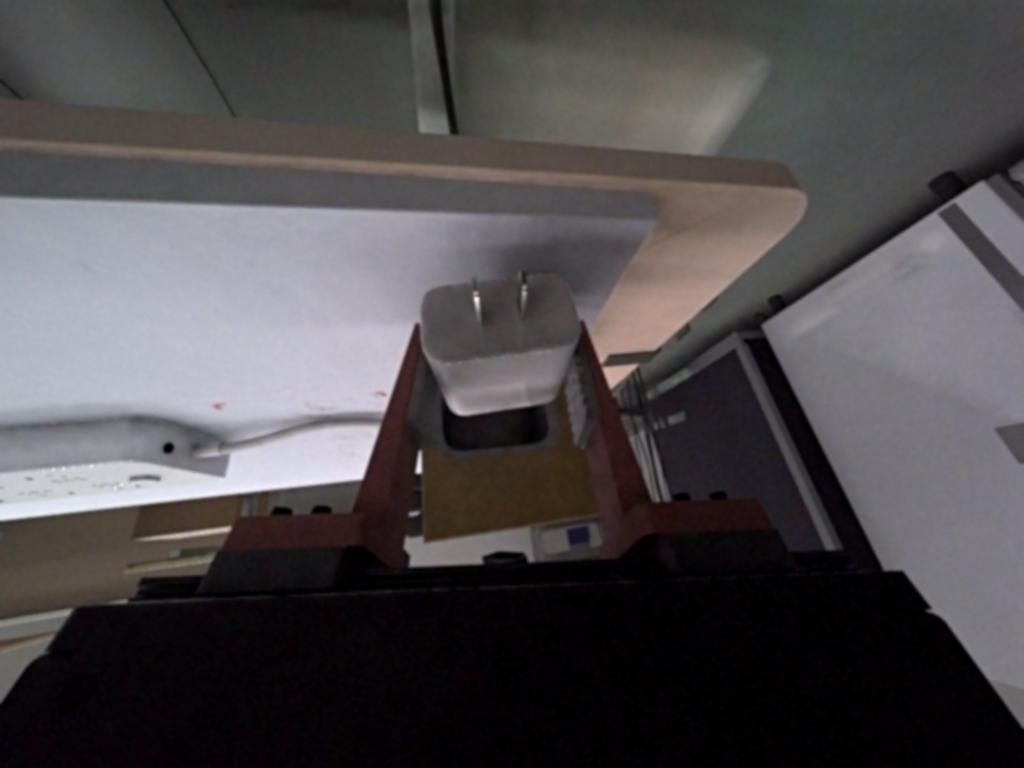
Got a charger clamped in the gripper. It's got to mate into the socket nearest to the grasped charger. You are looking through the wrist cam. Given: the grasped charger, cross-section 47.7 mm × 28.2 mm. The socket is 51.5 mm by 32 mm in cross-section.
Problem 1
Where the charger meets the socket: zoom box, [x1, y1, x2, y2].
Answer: [380, 210, 690, 520]
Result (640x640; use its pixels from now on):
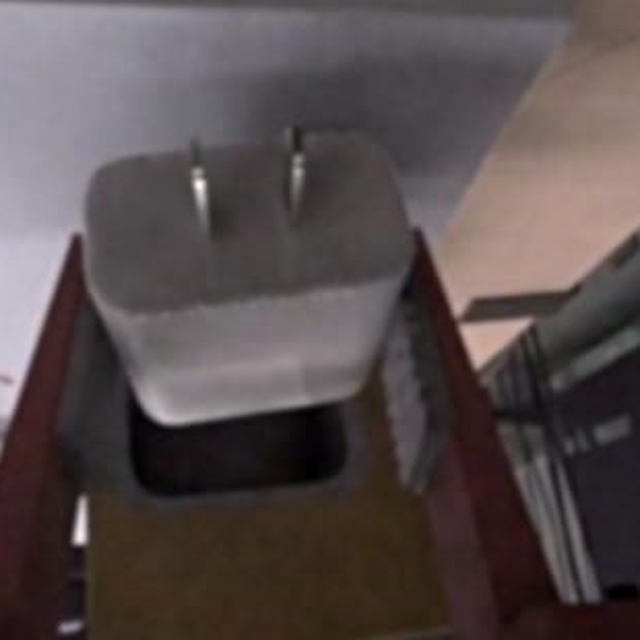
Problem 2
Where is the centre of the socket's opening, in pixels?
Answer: (239, 422)
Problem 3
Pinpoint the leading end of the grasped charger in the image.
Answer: (250, 353)
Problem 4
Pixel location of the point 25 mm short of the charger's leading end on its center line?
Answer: (248, 294)
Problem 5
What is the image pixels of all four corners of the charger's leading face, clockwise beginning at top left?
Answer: (134, 312), (344, 283), (372, 396), (145, 430)
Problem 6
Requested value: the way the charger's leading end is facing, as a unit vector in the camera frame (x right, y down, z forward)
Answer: [-0.02, 0.41, 0.91]
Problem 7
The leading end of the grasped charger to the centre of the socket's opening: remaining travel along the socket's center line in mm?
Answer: 21.7 mm
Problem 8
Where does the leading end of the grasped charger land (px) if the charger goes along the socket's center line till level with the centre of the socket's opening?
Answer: (236, 389)
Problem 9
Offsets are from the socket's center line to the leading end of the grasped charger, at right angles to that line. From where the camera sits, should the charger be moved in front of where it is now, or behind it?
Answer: in front
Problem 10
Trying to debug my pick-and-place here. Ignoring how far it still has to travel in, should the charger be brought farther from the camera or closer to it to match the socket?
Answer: Closer
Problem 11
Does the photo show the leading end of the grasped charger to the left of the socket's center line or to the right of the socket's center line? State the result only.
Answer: Left
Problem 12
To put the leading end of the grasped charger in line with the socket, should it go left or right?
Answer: Right
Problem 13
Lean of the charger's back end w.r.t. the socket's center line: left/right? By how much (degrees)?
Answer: Left, 9°
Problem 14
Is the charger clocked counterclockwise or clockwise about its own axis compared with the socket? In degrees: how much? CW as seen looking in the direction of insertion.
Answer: Counterclockwise, 1°
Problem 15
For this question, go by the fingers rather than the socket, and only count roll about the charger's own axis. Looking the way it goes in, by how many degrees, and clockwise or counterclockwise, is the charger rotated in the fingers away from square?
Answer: It's rotated 8° counterclockwise away from square.
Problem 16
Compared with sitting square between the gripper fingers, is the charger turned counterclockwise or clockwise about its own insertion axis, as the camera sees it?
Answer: Counterclockwise
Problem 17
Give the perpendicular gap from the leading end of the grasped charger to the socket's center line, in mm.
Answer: 8.3 mm
